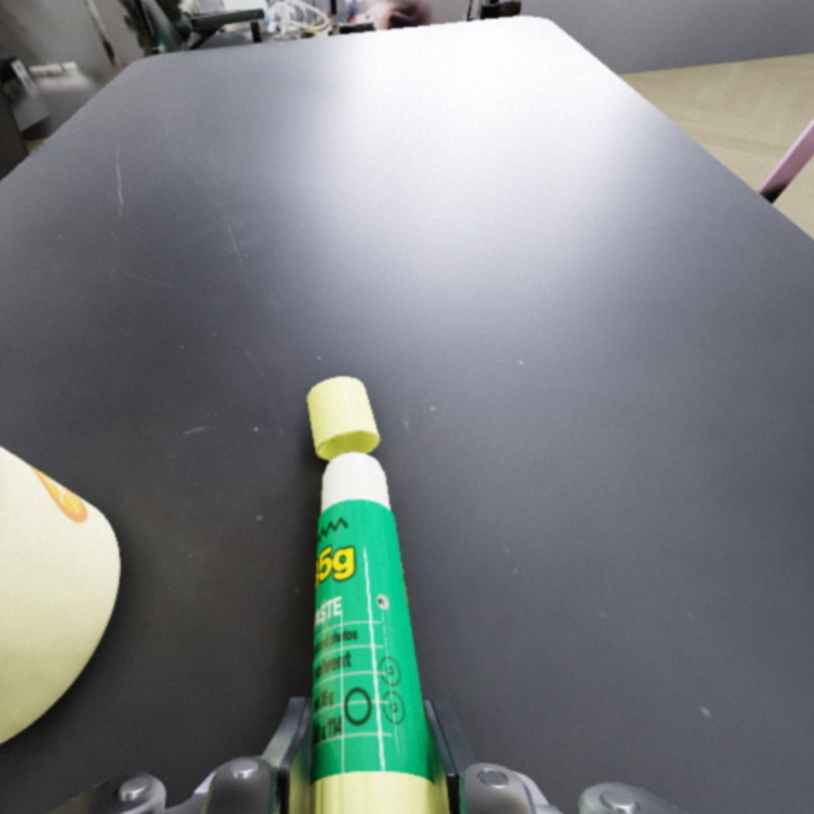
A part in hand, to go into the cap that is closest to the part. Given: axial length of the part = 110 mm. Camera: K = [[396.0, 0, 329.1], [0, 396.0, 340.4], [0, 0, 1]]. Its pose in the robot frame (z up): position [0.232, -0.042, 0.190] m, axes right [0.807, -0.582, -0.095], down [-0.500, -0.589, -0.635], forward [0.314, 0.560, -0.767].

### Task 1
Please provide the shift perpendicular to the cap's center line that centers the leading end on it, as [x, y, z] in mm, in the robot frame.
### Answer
[0.2, -0.1, -2.0]
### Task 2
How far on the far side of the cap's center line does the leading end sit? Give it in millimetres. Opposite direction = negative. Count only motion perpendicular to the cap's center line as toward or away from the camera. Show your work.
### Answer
Leading end at [353, 471], cap at [348, 446]
Gap along the axis ≈ 12.7 mm
Pushed straight in, it lands at [347, 445]
Its miss has a component of 1.9 px towards the camera
Scale that way ≈ 0.93 px/mm
Offset = 1.9 / 0.93 = 2.0 mm
So: -2.0
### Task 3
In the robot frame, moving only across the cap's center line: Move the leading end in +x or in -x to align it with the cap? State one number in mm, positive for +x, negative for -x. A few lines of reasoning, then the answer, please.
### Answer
Move right ≈ 0.1 mm, along [0.90, -0.43, 0.04]
Move away from the camera ≈ 2.0 mm, along [0.04, -0.01, -1.00]
x: 0.1 × 0.9 + 2.0 × 0.04 = 0.2 mm
So: 0.2
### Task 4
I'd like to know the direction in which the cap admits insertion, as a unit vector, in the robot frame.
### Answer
[0.43, 0.90, 0.00]
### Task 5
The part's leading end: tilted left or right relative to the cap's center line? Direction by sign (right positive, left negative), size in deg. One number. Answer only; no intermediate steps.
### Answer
8
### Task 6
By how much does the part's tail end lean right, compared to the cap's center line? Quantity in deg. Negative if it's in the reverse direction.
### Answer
-8
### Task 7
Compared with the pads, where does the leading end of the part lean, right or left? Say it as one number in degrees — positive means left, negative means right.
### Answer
2
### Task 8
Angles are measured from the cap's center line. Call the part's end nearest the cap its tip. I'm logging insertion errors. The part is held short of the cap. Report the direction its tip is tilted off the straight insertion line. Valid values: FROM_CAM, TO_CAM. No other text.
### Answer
FROM_CAM
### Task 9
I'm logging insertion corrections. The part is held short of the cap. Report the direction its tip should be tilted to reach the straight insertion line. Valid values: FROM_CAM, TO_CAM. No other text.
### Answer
TO_CAM
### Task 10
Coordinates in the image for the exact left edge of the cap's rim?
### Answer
[318, 453]
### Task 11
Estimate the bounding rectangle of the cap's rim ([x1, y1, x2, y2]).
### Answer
[319, 432, 376, 460]
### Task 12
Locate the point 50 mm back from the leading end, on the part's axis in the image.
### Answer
[360, 592]
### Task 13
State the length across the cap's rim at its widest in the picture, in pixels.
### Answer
59 px
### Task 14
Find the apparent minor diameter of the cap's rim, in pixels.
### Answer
25 px
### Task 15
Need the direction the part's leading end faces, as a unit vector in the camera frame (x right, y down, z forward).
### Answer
[0.00, -0.52, 0.86]
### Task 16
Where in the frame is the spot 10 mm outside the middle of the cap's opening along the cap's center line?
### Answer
[352, 467]
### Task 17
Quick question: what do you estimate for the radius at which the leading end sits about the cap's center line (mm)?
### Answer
2.0 mm
